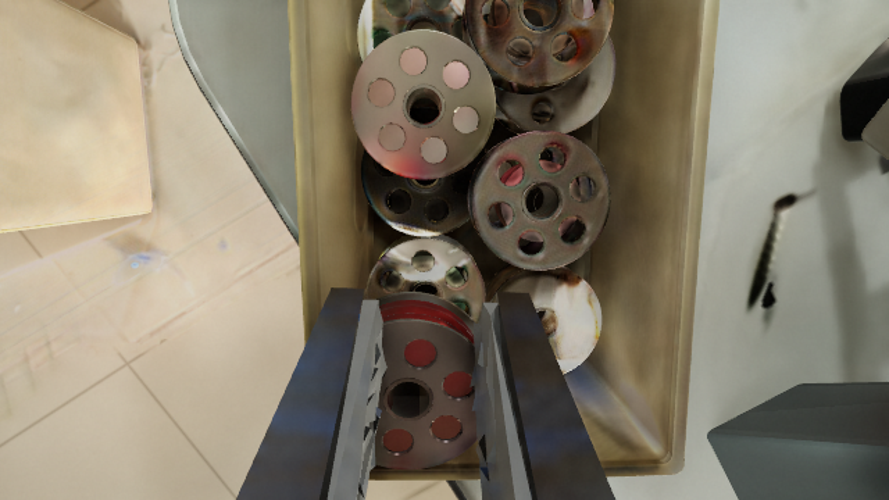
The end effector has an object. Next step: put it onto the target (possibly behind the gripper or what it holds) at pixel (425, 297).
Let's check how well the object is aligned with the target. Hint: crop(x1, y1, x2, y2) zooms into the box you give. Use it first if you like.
crop(250, 150, 600, 500)
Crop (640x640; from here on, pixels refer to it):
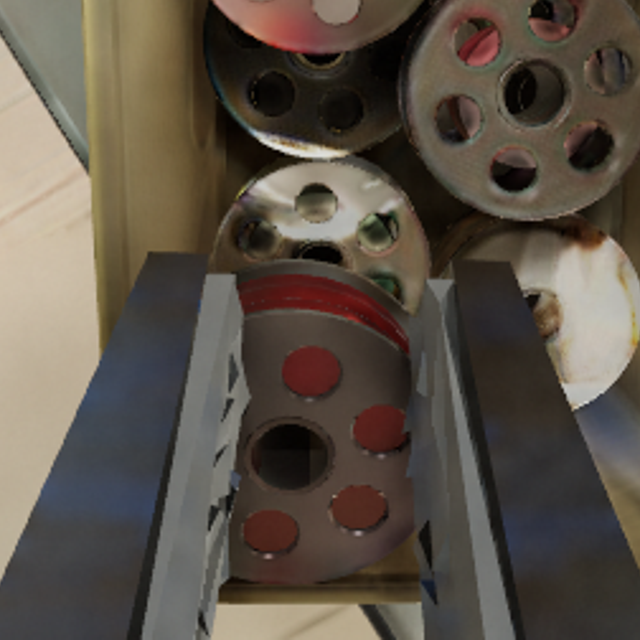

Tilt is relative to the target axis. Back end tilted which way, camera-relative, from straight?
Away from the camera.

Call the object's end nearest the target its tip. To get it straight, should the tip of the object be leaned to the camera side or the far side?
Lean it 8° to the far side.

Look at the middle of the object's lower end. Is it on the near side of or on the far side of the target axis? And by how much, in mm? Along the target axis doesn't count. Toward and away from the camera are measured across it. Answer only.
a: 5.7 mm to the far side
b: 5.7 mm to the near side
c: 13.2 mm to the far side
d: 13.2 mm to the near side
a

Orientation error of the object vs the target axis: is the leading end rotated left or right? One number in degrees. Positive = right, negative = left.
-1
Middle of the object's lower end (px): (294, 386)
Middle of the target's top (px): (321, 270)
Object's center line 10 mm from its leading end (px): (290, 449)
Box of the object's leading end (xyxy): [153, 257, 432, 502]
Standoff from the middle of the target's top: 20.9 mm
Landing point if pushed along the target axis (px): (300, 315)
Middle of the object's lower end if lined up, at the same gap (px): (320, 329)
